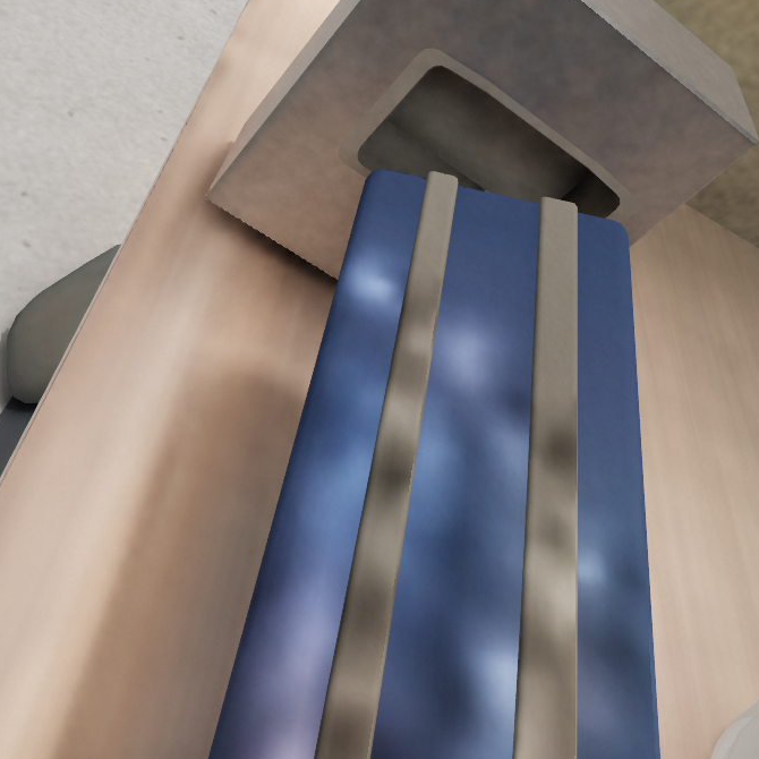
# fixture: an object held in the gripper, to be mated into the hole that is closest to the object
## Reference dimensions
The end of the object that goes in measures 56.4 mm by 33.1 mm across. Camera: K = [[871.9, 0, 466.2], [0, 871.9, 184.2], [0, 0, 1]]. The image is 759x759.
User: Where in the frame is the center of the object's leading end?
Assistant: (485, 237)
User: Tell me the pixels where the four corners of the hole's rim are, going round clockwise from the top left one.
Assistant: (439, 57), (628, 198), (532, 280), (350, 157)
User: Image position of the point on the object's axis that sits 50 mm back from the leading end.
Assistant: (464, 437)
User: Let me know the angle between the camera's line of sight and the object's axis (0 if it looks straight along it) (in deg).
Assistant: 45.6°
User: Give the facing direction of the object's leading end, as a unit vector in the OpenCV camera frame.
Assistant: [0.09, -0.67, 0.74]
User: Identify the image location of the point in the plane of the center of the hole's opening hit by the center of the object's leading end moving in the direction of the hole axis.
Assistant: (492, 167)
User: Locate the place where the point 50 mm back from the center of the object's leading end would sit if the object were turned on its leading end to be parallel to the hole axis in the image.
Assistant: (469, 417)
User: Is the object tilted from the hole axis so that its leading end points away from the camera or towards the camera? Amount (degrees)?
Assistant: towards, 6.9°
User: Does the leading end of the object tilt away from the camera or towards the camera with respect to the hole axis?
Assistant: towards
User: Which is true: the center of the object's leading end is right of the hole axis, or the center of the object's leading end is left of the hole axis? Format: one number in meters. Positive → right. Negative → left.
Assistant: 0.0003
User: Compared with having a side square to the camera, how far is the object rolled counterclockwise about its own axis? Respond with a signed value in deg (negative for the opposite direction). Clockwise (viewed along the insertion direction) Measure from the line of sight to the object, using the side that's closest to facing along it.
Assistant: -8.9
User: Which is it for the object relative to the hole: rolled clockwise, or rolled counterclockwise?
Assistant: counterclockwise
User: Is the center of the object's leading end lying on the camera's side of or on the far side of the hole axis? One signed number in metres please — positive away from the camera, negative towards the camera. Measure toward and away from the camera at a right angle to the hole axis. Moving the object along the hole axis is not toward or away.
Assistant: -0.0032
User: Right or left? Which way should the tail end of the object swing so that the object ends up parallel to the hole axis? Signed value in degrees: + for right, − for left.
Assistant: 0.8
